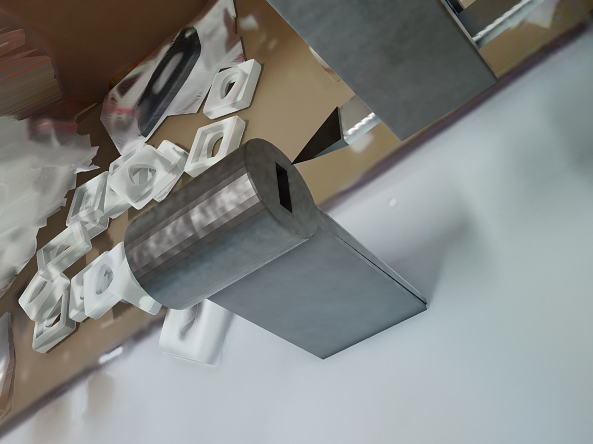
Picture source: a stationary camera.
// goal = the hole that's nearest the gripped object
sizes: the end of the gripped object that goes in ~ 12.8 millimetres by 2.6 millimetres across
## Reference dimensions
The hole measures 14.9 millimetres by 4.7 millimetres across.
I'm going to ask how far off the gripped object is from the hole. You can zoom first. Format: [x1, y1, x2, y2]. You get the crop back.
[240, 110, 400, 270]
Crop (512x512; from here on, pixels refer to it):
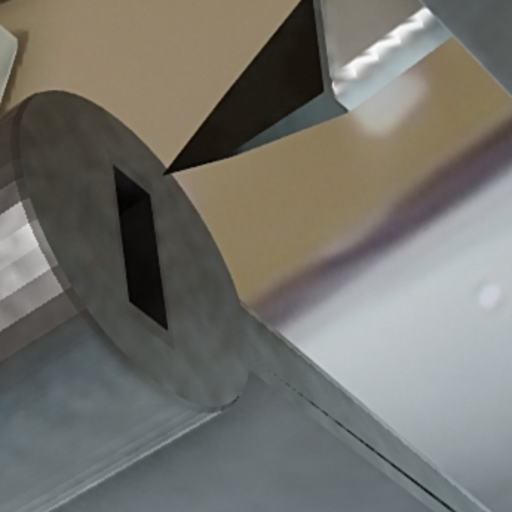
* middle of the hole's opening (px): (140, 246)
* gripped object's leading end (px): (161, 176)
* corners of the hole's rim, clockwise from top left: (112, 163), (150, 194), (168, 331), (129, 301)
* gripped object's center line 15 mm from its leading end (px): (308, 64)
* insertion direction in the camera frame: [-0.78, 0.47, 0.41]
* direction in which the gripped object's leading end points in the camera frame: [-0.72, 0.51, 0.47]
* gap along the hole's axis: 4.6 mm
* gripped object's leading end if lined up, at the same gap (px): (186, 216)
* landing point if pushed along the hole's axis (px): (115, 205)
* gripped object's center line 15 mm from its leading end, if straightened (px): (320, 73)
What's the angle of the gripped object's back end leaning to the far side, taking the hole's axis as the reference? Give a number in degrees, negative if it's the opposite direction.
-3.5
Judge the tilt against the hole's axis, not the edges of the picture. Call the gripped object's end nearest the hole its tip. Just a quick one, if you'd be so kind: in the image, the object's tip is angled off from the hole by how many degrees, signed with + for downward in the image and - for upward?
+3.9°
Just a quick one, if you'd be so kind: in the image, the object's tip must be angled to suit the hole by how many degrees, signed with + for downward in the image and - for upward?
-3.9°
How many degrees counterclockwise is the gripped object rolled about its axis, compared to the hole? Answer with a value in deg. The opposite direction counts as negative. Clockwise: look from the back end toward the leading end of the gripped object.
-6.1
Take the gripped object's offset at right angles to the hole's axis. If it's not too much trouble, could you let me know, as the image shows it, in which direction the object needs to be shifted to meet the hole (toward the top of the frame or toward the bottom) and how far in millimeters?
Toward the bottom of the frame, 3.6 mm
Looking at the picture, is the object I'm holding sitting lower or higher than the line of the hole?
higher
